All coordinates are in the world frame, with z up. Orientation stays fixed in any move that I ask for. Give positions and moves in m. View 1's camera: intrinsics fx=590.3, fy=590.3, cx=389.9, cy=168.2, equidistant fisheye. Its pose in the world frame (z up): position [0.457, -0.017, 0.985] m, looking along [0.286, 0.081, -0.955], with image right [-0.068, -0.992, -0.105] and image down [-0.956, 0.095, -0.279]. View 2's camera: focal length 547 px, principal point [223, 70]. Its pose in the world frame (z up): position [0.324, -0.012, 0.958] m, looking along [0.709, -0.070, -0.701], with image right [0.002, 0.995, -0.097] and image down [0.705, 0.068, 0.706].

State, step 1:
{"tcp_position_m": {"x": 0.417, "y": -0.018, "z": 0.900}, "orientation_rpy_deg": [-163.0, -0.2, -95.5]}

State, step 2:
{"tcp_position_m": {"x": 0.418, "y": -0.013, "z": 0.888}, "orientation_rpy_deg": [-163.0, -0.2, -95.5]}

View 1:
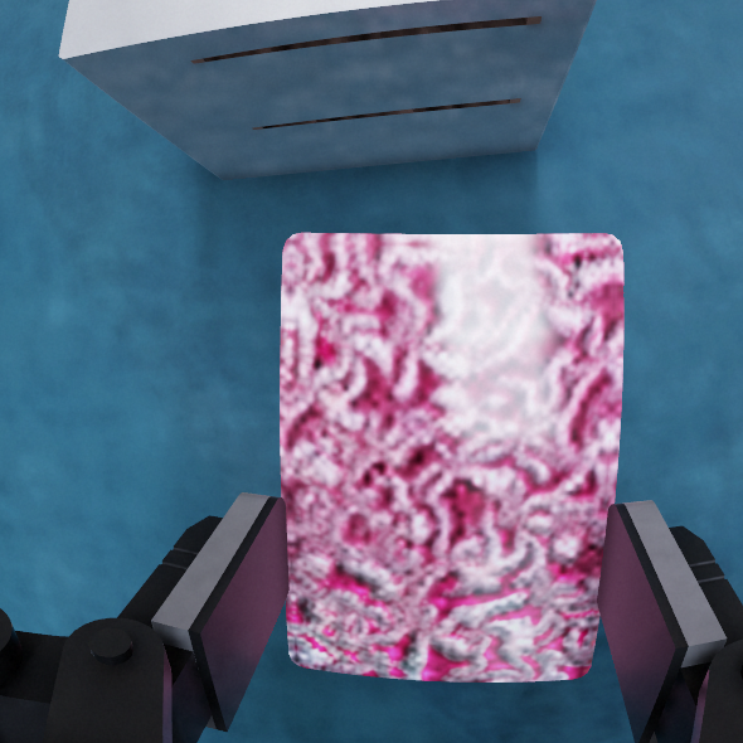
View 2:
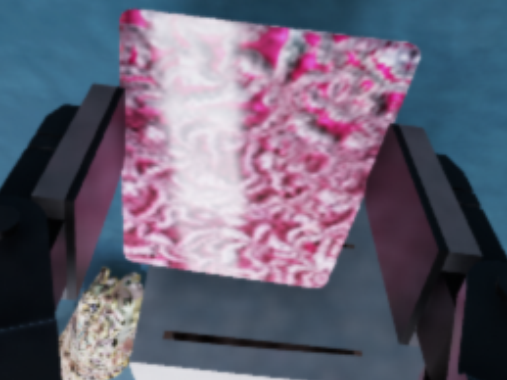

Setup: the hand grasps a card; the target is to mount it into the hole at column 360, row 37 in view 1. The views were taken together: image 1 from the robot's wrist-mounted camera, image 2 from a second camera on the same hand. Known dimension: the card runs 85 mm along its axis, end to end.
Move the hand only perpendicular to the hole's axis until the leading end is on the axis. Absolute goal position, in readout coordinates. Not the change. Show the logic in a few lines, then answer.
Now at {"x": 0.418, "y": -0.013, "z": 0.888}
Move by {"x": 0.000, "y": 0.012, "z": 0.006}
x: 0.418 + 0.000 = 0.418
y: -0.013 + 0.012 = -0.001
z: 0.888 + 0.006 = 0.894
Answer: {"x": 0.418, "y": -0.001, "z": 0.894}
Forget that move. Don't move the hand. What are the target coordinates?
{"x": 0.418, "y": -0.013, "z": 0.888}
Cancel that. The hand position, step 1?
{"x": 0.417, "y": -0.018, "z": 0.900}
